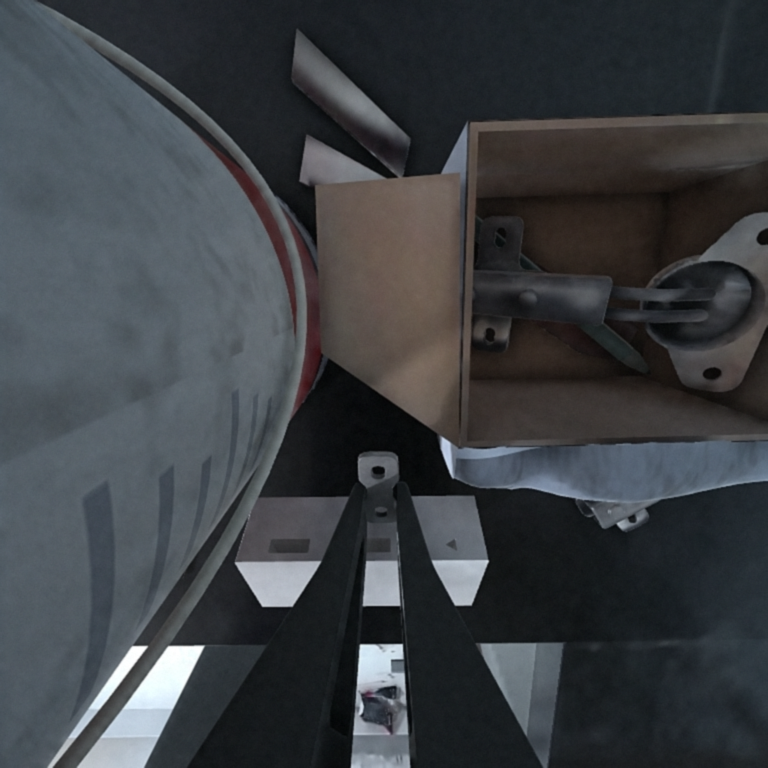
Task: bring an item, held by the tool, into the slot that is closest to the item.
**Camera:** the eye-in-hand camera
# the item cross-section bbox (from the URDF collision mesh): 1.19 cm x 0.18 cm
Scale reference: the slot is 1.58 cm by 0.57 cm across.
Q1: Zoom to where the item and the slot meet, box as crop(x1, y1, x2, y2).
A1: crop(270, 380, 470, 580)
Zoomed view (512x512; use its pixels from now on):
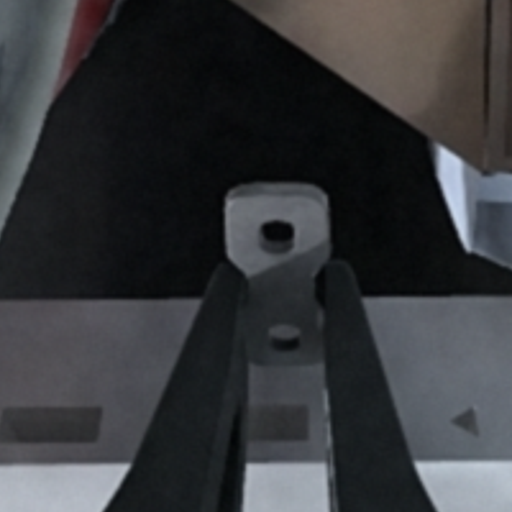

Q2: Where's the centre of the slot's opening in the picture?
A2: x=258, y=423

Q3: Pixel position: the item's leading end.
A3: x=286, y=361

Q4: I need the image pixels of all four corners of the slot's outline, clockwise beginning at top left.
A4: x=208, y=405, x=308, y=405, x=309, y=441, x=205, y=441

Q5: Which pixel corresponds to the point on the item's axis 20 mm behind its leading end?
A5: x=281, y=283

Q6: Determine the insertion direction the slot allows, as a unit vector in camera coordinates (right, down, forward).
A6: [0.01, 0.77, 0.64]

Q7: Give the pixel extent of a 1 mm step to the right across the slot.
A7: 6.5

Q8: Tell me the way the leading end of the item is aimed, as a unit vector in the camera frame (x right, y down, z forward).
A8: [0.03, 0.74, 0.68]

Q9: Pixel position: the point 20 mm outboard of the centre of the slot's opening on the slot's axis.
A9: x=252, y=355

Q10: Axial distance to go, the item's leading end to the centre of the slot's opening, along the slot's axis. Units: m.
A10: 0.0232 m

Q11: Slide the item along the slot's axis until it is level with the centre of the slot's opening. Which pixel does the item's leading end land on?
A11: x=289, y=440

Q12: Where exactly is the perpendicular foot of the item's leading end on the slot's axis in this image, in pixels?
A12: x=251, y=343

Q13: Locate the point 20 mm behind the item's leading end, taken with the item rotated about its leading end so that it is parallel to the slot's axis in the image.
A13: x=283, y=276

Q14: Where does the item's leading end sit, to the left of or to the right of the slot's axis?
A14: right

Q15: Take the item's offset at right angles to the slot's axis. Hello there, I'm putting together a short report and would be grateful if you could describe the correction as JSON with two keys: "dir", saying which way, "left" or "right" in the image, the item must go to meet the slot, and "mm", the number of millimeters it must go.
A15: {"dir": "left", "mm": 4.7}

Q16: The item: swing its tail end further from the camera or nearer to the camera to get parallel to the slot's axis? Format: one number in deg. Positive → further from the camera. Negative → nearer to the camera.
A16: 2.6

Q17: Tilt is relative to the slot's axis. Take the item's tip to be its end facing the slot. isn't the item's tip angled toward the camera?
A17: no

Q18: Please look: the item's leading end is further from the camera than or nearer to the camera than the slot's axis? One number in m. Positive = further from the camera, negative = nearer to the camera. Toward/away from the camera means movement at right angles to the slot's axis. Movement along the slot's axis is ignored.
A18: -0.0031

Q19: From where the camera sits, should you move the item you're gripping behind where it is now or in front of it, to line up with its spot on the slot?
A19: Behind

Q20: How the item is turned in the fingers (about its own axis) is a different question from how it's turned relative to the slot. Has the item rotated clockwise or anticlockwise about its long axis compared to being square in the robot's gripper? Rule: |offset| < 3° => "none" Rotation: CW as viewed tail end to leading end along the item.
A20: none

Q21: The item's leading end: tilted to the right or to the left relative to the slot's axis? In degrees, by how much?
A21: right, 1.0°
